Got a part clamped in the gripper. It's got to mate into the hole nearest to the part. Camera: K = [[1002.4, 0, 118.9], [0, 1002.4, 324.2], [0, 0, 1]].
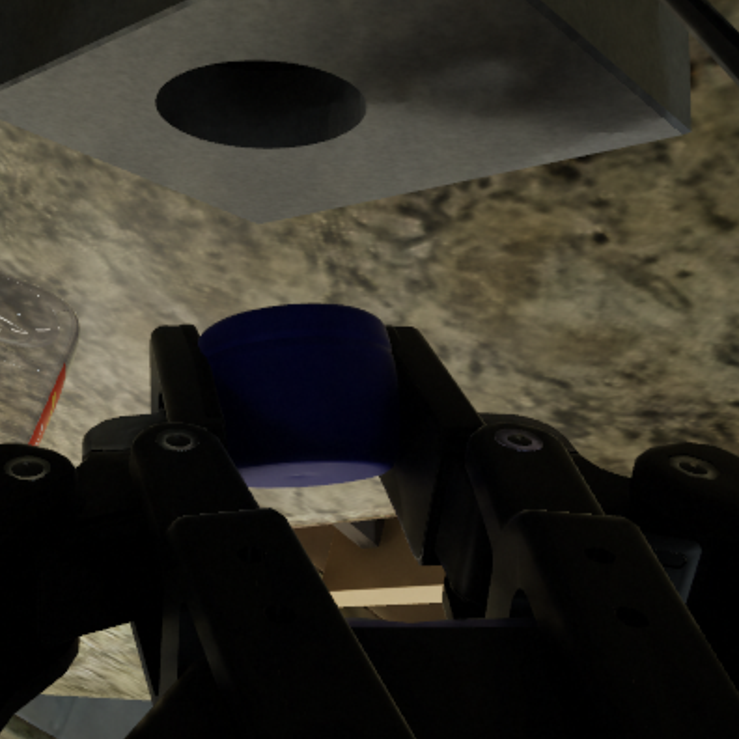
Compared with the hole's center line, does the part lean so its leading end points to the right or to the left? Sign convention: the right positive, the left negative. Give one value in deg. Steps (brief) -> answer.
Leading end at [289, 330]
20 mm back along its center line: [301, 454]
If it were straight, that would be at [281, 455]
The difference has a component of 18.8 px to the right
At about 6.56 px/mm, that's 18.8 / 6.56 = 2.9 mm
Its tail end leans asin(2.9 / 20) = 8° that way, so its leading end points to the left
So: -8

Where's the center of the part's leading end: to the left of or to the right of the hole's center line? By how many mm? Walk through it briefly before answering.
Leading end at [289, 330], hole at [259, 108]
Gap along the axis ≈ 31.5 mm
Pushed straight in, it lands at [299, 145]
Its miss has a component of 42.2 px to the right
Scale that way ≈ 6.33 px/mm
Offset = 42.2 / 6.33 = 6.7 mm
So: right, 6.7 mm

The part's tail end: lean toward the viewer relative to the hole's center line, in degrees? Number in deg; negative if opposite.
5

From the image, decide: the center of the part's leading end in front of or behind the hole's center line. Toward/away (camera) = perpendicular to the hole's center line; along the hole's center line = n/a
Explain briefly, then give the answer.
Leading end at [289, 330], hole at [259, 108]
Gap along the axis ≈ 31.5 mm
Pushed straight in, it lands at [299, 145]
Its miss has a component of 34.9 px away from the viewer
Scale that way ≈ 2.51 px/mm
Offset = 34.9 / 2.51 = 13.9 mm
So: behind

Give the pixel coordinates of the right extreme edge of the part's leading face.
[383, 323]

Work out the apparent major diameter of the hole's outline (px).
212 px

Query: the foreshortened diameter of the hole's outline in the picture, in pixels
88 px

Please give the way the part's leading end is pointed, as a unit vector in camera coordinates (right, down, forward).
[-0.04, -0.95, 0.30]

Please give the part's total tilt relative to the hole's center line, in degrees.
10 degrees
